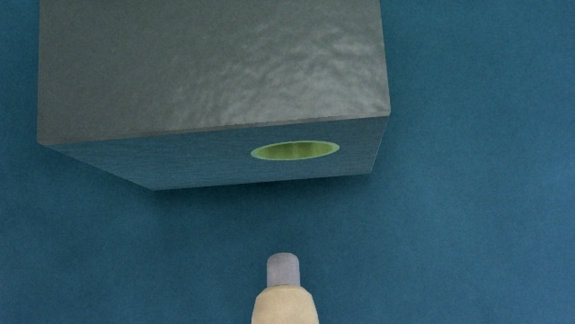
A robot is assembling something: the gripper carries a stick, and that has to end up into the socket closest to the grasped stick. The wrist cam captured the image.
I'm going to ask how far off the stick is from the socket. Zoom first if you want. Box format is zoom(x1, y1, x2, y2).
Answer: zoom(170, 64, 430, 324)
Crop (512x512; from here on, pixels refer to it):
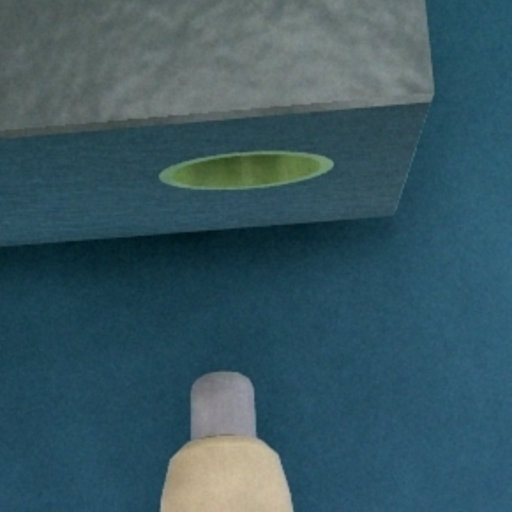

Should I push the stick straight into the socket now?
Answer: No. Tilt the stick's back end 16° away from the camera, pivoting on its leading end. Shift the stick 4 mm right. Then guide it straight in.

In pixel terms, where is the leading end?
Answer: (221, 376)

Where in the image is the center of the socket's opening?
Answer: (246, 172)

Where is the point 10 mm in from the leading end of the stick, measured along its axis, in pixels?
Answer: (224, 478)

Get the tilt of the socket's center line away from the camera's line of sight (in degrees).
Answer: 78°

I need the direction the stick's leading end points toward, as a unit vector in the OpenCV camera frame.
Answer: [-0.03, -0.89, 0.46]

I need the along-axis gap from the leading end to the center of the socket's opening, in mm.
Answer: 21 mm

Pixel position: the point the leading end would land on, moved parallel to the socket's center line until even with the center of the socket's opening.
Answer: (209, 174)

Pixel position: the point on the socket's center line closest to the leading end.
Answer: (259, 374)

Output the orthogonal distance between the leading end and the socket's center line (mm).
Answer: 4 mm
